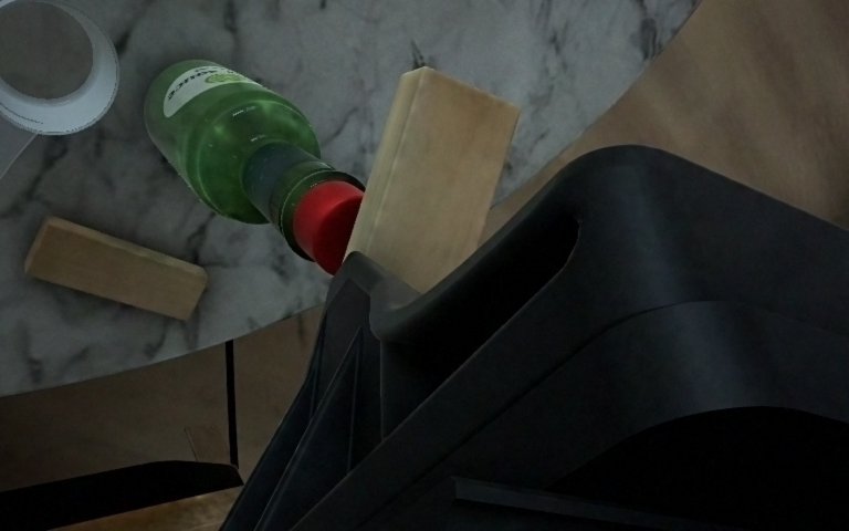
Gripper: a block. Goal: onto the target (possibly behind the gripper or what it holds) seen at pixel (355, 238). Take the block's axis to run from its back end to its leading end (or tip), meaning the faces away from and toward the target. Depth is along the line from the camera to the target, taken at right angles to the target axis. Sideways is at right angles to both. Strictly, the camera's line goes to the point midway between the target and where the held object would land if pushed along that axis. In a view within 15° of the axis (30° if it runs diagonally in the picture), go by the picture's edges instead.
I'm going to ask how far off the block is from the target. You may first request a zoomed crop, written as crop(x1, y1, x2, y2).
crop(250, 50, 700, 500)
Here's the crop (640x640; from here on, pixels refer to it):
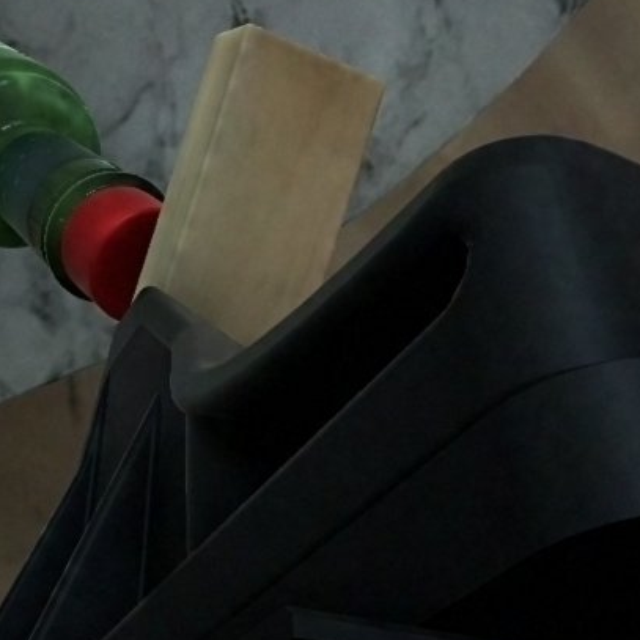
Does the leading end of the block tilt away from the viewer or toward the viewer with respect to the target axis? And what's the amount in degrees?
15.8° away
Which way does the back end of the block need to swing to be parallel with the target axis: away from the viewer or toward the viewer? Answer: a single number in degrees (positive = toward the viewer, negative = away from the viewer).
-15.8
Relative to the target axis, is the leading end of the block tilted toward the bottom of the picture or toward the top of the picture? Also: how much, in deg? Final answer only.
6.0° down
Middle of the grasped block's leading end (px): (214, 277)
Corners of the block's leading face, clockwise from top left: (215, 33), (345, 89), (213, 504), (76, 474)
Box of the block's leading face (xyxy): [76, 33, 345, 504]
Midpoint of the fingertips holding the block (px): (210, 327)
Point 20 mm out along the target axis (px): (199, 308)
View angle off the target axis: 31.8°
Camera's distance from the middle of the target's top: 18.1 cm
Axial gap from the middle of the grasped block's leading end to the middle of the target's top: 19.6 mm
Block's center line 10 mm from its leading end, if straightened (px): (243, 298)
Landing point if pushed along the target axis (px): (164, 240)
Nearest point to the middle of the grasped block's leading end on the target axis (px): (198, 307)
